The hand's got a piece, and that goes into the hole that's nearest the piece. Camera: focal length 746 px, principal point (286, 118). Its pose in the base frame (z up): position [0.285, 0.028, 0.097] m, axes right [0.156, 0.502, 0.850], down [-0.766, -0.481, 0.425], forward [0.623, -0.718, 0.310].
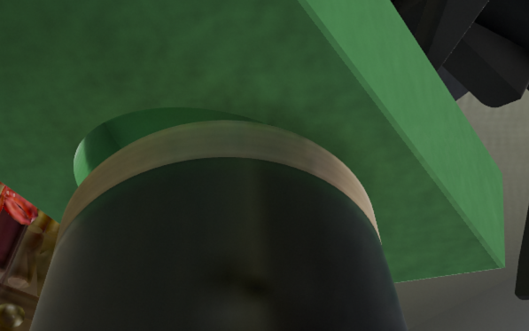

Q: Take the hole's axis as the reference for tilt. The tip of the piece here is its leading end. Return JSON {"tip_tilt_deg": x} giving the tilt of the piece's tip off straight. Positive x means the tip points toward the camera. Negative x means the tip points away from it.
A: {"tip_tilt_deg": -20}

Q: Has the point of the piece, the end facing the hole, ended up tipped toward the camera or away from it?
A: Away from it

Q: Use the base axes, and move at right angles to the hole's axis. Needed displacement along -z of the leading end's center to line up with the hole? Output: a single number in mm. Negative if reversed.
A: -1

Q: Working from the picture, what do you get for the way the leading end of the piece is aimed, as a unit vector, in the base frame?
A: [0.93, -0.37, -0.04]

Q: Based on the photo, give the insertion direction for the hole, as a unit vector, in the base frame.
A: [1.00, 0.00, 0.00]

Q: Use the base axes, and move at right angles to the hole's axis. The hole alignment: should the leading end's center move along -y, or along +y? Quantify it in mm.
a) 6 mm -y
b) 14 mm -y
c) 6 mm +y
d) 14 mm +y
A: b

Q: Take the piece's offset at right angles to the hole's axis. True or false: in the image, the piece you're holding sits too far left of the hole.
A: False

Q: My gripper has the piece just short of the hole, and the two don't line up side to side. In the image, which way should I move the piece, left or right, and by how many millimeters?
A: Left, 4 mm

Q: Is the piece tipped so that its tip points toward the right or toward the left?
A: Its tip points toward the left.

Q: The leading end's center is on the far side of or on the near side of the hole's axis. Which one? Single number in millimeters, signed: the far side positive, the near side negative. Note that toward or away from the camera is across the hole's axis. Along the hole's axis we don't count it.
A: -13

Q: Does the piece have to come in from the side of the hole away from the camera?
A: No

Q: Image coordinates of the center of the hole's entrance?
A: (215, 200)

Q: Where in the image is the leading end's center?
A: (219, 242)

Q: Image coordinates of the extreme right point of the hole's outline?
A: (356, 235)

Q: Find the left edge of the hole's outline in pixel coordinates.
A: (71, 165)

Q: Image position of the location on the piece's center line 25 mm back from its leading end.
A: (220, 319)

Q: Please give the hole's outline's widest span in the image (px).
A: 291 px

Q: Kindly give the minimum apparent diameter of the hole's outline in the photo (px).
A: 154 px

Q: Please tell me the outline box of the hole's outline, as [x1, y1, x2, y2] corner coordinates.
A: [73, 107, 360, 271]

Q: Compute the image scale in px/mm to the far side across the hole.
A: 1.9

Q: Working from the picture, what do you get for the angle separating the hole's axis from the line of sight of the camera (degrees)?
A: 59°

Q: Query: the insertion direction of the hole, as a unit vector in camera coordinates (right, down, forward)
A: [0.16, -0.77, 0.62]

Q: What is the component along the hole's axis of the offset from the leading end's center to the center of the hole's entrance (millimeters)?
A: 19 mm

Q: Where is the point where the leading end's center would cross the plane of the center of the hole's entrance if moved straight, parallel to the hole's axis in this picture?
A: (235, 178)
